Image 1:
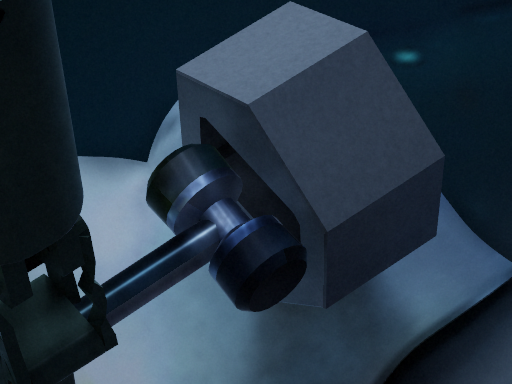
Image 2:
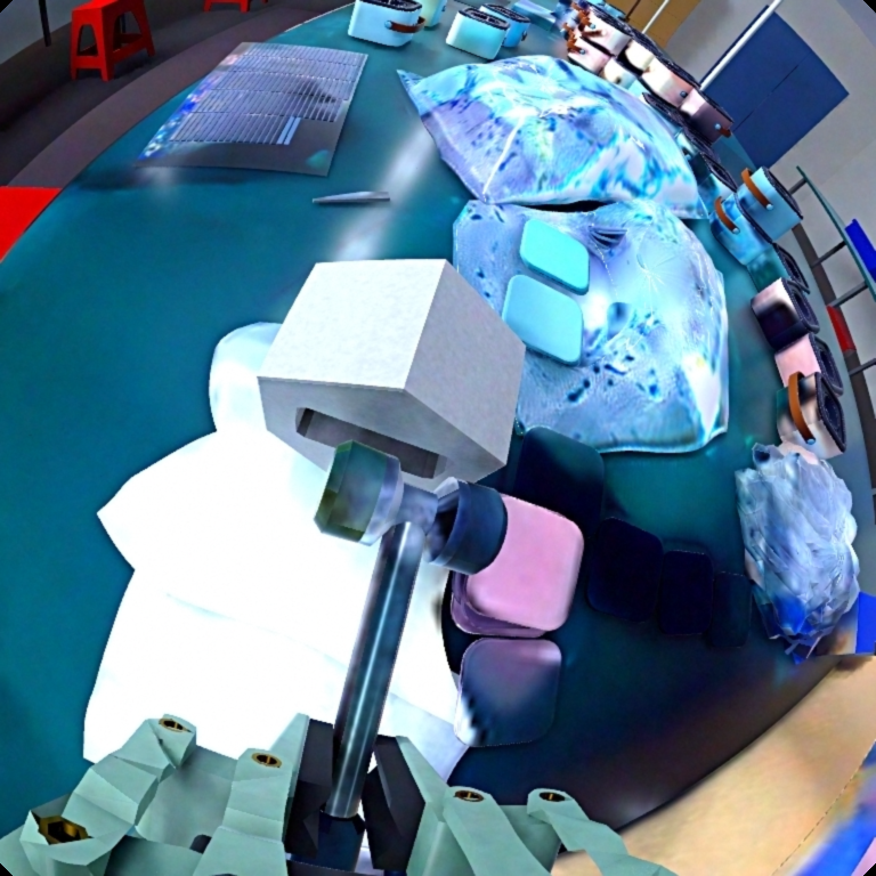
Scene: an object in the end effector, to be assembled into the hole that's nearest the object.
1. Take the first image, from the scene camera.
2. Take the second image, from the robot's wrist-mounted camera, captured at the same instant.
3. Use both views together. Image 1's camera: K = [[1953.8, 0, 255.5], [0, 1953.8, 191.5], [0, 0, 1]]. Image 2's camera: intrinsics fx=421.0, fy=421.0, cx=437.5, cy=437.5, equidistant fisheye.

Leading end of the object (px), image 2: [422, 466]
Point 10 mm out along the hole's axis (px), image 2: [362, 472]
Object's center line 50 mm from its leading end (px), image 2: [383, 619]
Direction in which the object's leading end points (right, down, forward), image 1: [0.79, -0.52, 0.32]
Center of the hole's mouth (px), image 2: [370, 446]
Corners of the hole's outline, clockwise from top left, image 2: [295, 403], [458, 461], [431, 480], [295, 434]
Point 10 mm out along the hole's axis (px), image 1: [226, 204]
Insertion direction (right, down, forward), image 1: [0.80, -0.50, 0.33]
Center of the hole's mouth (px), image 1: [249, 190]
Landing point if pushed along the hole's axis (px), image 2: [427, 447]
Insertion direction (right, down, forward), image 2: [0.23, -0.89, 0.39]
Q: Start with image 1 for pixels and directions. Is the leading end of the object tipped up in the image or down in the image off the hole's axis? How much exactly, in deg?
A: Up, 1°
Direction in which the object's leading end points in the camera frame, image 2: [0.23, -0.90, 0.37]
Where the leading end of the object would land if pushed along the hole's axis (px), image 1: [278, 192]
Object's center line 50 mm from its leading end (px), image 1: [140, 283]
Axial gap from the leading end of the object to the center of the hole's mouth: 7 mm
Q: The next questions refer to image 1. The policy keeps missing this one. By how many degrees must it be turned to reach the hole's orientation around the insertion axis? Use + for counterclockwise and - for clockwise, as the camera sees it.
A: 3°
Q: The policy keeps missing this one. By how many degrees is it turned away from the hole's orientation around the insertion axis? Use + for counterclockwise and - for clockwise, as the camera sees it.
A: -3°
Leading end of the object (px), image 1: [261, 203]
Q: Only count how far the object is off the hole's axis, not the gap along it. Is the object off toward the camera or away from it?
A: toward
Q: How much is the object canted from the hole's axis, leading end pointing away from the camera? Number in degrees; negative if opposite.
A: -1
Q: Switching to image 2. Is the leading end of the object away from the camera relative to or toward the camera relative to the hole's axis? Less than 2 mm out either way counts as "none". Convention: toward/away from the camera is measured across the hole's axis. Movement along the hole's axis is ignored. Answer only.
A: Toward
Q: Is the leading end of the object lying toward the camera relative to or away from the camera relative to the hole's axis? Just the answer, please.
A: Toward
